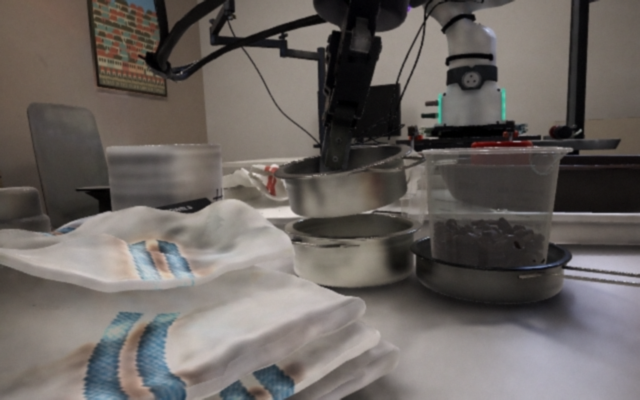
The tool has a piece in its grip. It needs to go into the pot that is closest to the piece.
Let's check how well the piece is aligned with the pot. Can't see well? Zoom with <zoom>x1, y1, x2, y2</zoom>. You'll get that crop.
<zoom>270, 80, 490, 300</zoom>
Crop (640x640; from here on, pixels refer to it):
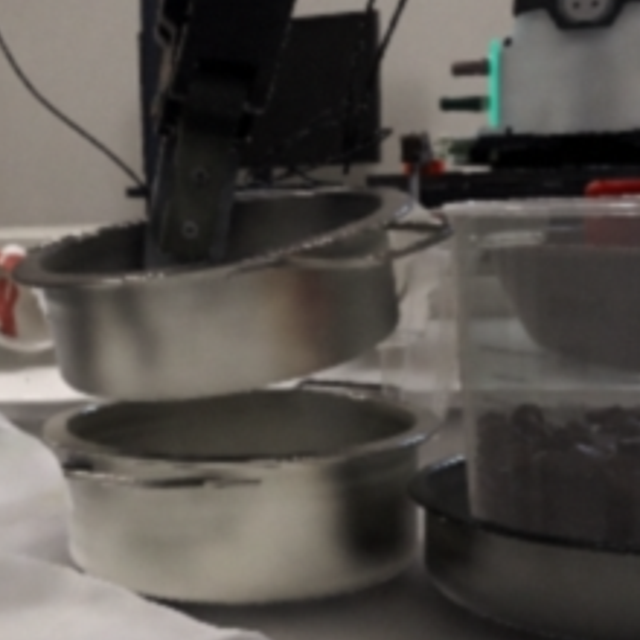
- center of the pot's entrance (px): (239, 417)
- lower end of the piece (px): (229, 348)
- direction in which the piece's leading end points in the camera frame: [0.19, 0.95, 0.23]
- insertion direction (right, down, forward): [0.03, 0.99, 0.13]
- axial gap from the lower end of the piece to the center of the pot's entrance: 17 mm
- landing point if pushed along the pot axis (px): (230, 417)
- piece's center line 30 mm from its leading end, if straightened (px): (226, 227)
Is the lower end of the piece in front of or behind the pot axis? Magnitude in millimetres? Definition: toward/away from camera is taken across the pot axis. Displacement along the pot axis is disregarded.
Hard to tell from this view: probably between 12 mm in front and 5 mm behind. A closer look or another angle would help.
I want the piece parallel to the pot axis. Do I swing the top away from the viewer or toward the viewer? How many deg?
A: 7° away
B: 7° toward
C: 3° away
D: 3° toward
A
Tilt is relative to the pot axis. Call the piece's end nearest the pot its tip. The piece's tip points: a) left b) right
b
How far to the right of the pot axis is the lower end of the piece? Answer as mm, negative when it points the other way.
-2
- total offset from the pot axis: 2 mm
